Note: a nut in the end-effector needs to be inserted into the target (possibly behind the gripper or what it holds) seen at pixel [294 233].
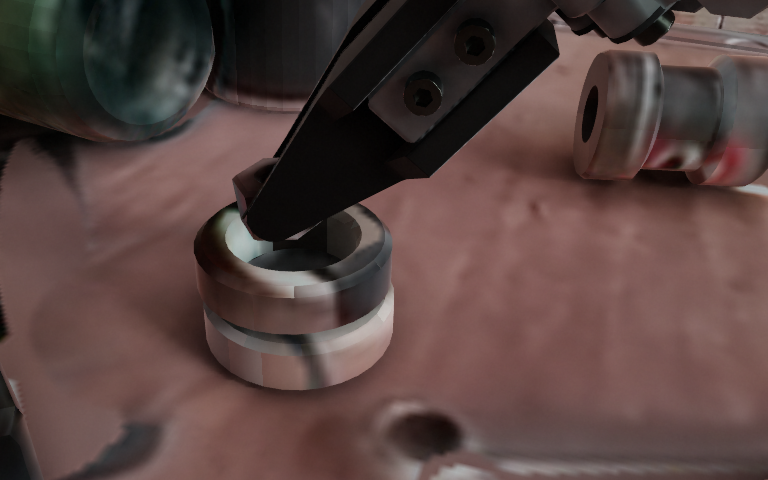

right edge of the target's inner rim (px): x=360, y=231
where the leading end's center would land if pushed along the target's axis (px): x=285, y=251
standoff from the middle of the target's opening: 0.6 cm
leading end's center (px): x=284, y=222
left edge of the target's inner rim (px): x=226, y=235

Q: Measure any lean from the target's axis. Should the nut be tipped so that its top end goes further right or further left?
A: right

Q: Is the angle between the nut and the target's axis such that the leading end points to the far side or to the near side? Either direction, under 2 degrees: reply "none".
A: none

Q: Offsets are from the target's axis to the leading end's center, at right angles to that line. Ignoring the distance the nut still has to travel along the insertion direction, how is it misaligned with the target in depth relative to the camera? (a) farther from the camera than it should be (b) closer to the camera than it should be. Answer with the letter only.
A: b

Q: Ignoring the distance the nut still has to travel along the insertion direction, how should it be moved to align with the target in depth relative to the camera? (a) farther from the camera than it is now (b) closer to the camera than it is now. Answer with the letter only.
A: a
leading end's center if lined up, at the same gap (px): x=293, y=205
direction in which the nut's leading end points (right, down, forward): [0.10, 0.85, 0.52]
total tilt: 7.8 degrees
